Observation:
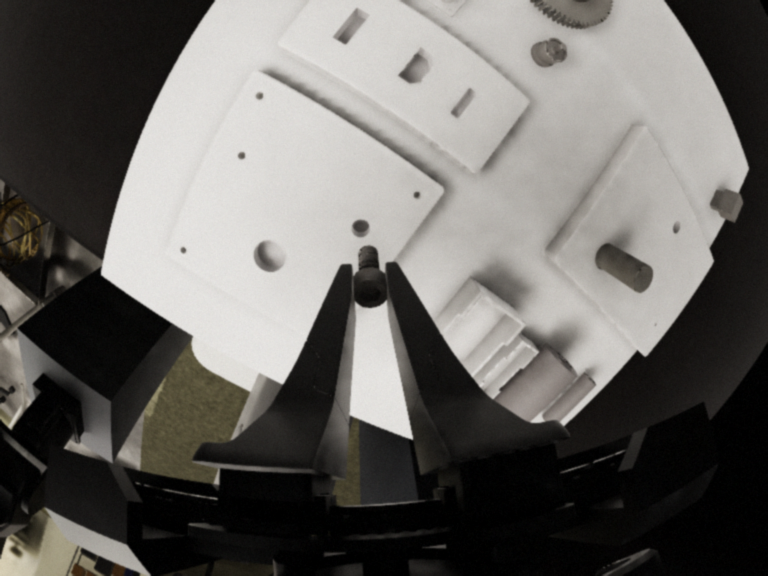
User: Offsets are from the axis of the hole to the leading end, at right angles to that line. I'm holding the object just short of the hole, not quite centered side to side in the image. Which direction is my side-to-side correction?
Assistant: Leftward.

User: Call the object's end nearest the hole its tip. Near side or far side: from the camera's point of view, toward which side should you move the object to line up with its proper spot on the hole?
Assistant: Near side

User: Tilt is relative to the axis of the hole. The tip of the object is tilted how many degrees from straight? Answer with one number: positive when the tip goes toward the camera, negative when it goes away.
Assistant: +12°

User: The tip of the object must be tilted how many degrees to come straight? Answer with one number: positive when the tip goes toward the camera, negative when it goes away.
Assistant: -12°

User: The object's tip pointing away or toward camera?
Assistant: toward
